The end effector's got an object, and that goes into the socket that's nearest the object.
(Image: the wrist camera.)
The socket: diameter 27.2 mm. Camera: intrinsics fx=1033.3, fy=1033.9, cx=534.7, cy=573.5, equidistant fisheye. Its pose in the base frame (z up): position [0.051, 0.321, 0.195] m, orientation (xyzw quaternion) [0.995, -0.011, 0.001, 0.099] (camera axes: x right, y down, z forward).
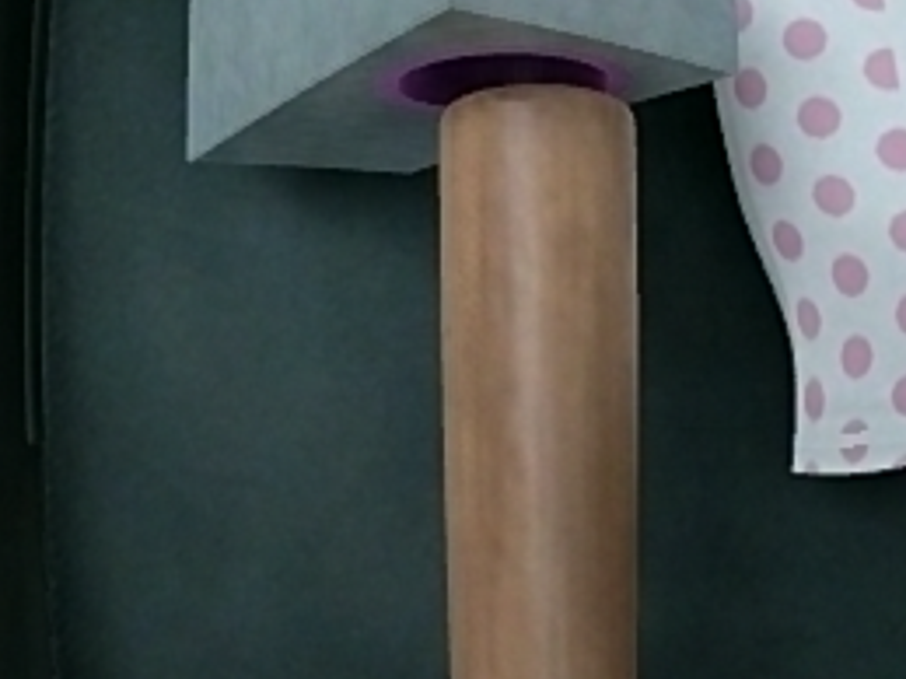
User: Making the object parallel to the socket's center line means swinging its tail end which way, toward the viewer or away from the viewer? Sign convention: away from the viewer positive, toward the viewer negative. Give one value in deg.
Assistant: 1
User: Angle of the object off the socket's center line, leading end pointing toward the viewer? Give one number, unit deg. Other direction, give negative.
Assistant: -1
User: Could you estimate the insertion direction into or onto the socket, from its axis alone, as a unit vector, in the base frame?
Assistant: [0.00, 1.00, 0.00]
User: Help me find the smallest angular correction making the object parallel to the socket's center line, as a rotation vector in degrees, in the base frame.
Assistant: [1, 0, 1]
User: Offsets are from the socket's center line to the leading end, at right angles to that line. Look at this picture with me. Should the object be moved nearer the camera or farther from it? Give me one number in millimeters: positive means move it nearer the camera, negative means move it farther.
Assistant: +3 mm
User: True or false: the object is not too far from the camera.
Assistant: False
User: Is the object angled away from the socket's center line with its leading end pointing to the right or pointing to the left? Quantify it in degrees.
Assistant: 1° right
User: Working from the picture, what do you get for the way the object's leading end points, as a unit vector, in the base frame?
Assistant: [0.01, 1.00, -0.02]
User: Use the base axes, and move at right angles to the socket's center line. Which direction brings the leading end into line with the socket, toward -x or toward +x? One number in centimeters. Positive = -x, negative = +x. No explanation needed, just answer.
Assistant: 0.4
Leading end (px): x=536, y=106
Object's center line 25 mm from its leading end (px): x=539, y=292
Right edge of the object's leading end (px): x=631, y=107
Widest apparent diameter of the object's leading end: 190 px
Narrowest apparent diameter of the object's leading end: 49 px
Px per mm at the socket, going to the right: 7.8
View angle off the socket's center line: 74°
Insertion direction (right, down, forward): [-0.02, -0.98, -0.20]
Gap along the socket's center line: 0.2 cm
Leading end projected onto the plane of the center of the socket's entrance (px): x=536, y=89
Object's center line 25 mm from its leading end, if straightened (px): x=540, y=293
